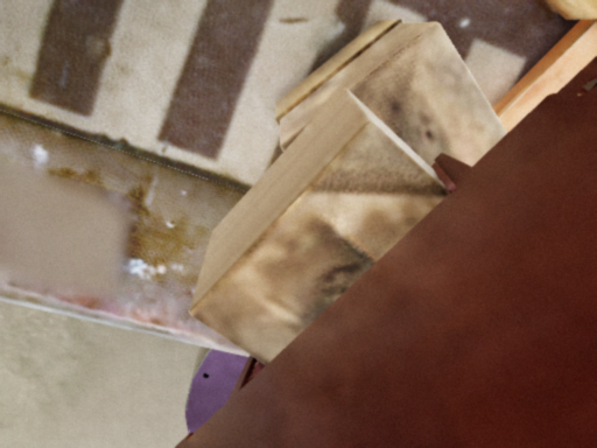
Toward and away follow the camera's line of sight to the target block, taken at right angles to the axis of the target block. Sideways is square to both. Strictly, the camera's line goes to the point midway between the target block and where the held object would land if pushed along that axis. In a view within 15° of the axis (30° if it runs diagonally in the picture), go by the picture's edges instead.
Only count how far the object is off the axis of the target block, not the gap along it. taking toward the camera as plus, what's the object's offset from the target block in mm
-6.2 mm
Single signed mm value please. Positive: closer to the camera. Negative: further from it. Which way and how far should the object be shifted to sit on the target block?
6.2
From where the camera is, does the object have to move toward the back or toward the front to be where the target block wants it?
front
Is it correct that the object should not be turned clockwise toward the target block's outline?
No
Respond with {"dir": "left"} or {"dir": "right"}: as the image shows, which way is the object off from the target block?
{"dir": "left"}
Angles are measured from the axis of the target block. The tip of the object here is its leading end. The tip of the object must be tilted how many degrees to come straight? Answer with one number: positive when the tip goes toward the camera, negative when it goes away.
-2°
